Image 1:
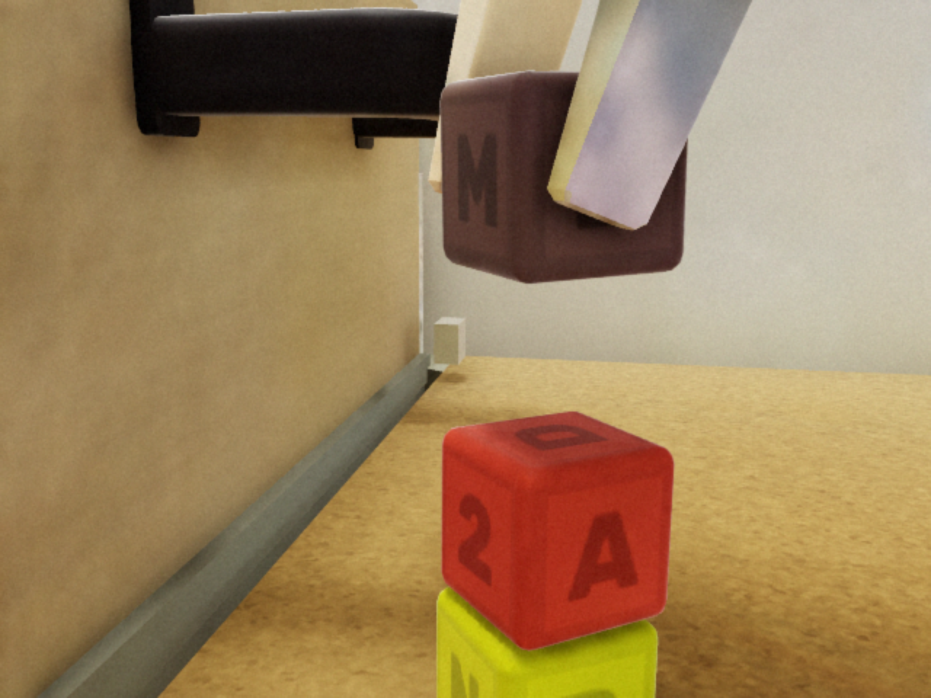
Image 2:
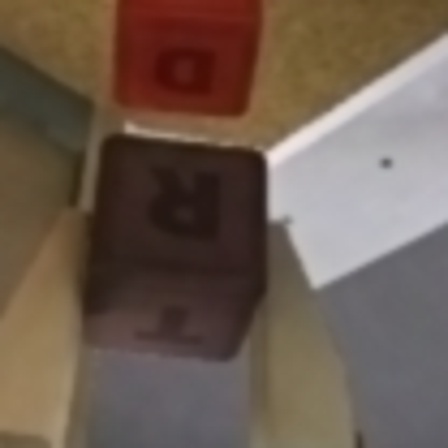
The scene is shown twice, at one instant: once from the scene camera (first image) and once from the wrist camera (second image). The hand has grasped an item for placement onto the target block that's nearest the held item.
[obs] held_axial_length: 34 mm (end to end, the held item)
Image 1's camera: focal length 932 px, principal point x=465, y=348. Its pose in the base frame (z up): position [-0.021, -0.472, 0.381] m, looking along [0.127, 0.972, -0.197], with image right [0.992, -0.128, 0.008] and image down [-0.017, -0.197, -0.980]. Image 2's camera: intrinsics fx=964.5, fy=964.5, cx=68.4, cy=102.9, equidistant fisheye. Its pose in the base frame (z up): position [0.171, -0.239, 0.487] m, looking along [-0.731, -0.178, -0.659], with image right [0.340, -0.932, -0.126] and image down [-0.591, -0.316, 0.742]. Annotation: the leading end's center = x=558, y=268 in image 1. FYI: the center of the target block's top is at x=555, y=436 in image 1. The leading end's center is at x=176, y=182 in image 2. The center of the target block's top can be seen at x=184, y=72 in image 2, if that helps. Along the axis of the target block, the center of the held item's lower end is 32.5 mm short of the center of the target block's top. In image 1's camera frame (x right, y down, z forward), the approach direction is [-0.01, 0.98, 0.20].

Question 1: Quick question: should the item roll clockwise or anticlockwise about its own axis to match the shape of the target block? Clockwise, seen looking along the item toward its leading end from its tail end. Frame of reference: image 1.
anticlockwise

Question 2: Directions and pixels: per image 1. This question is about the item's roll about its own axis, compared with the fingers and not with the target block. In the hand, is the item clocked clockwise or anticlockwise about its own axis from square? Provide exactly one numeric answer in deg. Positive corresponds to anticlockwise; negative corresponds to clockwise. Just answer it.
-5

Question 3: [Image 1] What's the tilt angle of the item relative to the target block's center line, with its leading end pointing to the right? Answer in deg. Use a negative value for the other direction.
1

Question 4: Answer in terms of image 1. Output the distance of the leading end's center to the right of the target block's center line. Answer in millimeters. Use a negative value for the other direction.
-0.3

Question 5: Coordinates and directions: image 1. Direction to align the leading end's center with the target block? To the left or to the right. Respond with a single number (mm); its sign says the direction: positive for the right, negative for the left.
0.3

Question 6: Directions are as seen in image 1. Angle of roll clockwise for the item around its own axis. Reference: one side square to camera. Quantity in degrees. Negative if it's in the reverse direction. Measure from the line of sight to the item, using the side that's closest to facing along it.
-30

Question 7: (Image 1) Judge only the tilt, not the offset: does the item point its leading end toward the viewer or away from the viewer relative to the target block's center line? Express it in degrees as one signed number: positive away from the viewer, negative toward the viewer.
2

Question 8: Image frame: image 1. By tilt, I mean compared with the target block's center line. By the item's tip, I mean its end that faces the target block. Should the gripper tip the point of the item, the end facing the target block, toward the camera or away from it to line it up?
Toward the camera
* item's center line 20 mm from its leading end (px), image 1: x=559, y=159
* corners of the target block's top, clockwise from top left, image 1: x=443, y=425, x=576, y=407, x=675, y=447, x=528, y=472
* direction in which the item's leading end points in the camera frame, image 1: [0.01, 0.97, 0.22]
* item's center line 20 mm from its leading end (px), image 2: x=171, y=262
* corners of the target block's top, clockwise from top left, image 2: x=118, y=16, x=261, y=29, x=243, y=122, x=115, y=111
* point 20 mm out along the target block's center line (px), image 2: x=180, y=137
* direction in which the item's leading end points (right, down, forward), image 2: [0.11, -0.76, 0.64]
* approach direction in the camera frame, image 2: [0.13, -0.74, 0.66]
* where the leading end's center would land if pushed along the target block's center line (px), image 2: x=183, y=72
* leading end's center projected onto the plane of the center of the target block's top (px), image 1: x=553, y=435
